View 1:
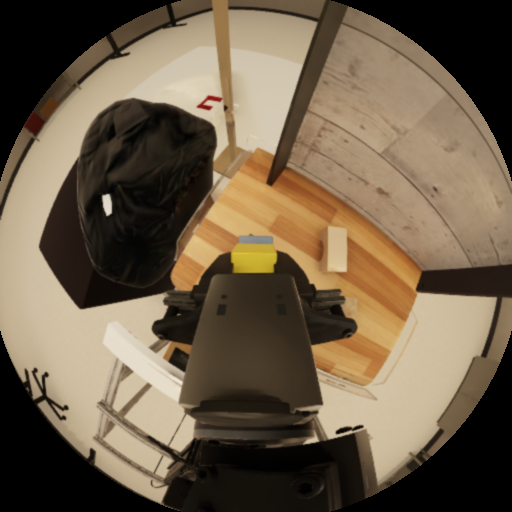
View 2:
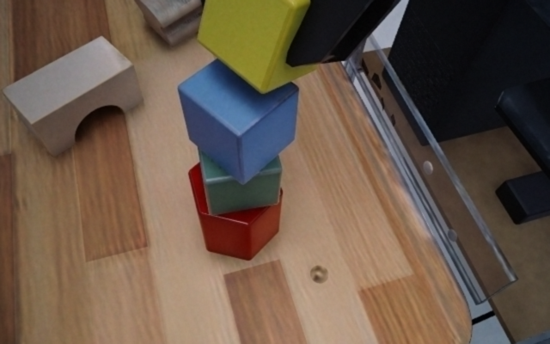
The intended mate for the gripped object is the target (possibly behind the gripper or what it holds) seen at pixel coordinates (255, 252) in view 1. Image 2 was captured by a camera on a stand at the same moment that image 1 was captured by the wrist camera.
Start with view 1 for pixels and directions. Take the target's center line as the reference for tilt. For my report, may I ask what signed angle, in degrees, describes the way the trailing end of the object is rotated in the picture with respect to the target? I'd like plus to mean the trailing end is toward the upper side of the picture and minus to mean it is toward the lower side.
-20°

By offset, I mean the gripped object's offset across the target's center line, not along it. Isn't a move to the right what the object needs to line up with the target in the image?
Yes

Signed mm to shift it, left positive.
-0.8 mm

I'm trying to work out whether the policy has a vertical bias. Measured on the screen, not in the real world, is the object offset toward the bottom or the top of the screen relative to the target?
Bottom

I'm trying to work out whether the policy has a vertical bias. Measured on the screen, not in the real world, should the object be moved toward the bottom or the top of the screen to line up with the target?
Top

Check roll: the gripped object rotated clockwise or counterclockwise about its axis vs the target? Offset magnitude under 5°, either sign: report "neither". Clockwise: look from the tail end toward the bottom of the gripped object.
neither

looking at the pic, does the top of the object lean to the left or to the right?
left

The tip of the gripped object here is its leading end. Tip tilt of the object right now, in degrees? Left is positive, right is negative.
-3°

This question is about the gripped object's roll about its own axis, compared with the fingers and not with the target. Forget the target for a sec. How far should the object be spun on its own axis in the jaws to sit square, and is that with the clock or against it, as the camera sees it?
2 degrees against the clock

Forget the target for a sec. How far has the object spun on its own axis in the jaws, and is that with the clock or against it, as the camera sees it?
2 degrees with the clock
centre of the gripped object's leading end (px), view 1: (254, 261)
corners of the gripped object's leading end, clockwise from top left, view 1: (236, 243), (273, 243), (272, 279), (236, 278)
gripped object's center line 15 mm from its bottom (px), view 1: (253, 267)
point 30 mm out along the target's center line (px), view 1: (256, 247)
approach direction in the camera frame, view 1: [-0.03, 0.09, 1.00]
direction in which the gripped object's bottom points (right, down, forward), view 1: [0.03, -0.24, 0.97]
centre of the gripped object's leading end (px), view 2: (258, 57)
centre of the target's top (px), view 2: (238, 85)
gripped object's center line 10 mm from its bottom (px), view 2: (267, 30)
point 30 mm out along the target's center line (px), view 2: (238, 10)
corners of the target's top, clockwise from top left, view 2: (174, 85), (238, 41), (301, 86), (239, 137)
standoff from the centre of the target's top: 7.6 mm
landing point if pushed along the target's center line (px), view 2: (257, 73)
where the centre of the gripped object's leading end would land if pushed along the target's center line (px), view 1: (254, 262)

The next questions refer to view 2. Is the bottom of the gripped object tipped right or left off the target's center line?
left

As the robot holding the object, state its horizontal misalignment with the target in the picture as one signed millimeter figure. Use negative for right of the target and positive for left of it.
-6.1 mm

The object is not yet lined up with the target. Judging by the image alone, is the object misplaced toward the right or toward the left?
Toward the right

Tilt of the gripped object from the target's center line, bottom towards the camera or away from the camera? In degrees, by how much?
towards, 13°
